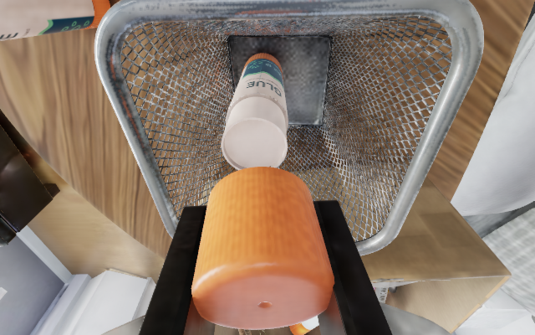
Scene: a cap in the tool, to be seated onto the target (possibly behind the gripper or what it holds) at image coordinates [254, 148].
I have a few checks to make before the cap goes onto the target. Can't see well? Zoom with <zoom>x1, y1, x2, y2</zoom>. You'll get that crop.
<zoom>130, 0, 460, 330</zoom>
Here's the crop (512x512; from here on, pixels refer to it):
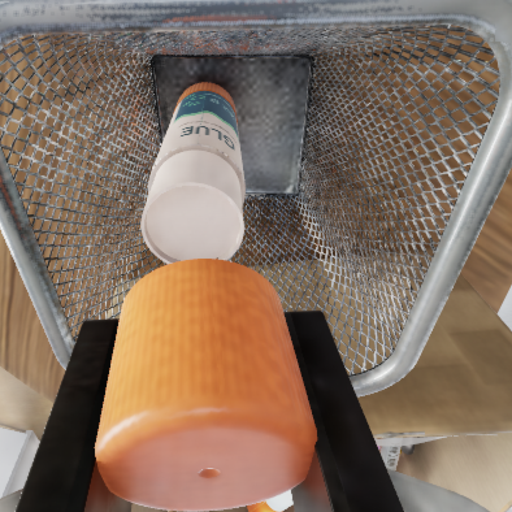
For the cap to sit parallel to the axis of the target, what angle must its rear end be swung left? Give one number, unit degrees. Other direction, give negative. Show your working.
Leading end at (202, 320)
20 mm back along its center line: (207, 436)
If it were straight, that would be at (196, 435)
The difference has a component of 11.0 px right
At about 7.77 px/mm, that's 11.0 / 7.77 = 1.4 mm
Its rear end leans asin(1.4 / 20) = 4° that way, so its leading end points left
Final answer: +4
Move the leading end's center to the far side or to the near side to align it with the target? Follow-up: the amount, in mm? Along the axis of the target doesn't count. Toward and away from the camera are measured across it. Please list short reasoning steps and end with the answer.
Leading end at (202, 320), target at (192, 230)
Gap along the axis ≈ 26.6 mm
Pushed straight on, it lands at (206, 237)
Its miss has a component of 5.7 px to the far side
Scale that way ≈ 3.61 px/mm
Offset = 5.7 / 3.61 = 1.6 mm
Final answer: Near side, 1.6 mm
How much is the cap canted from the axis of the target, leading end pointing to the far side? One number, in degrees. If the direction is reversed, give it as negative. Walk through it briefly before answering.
If it were straight, the cap would be seen about 47° from end-on
It's seen about 48° from end-on
Its rear end leans 48 - 47 = 1° to the far side, so its leading end points to the near side
Final answer: -1
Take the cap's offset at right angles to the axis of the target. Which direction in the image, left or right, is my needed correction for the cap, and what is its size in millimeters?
Left, 3.4 mm
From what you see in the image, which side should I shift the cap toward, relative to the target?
The left
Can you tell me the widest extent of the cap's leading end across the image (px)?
160 px
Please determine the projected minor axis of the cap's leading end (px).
111 px
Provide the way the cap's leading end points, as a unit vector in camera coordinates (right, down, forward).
[-0.06, -0.61, 0.79]
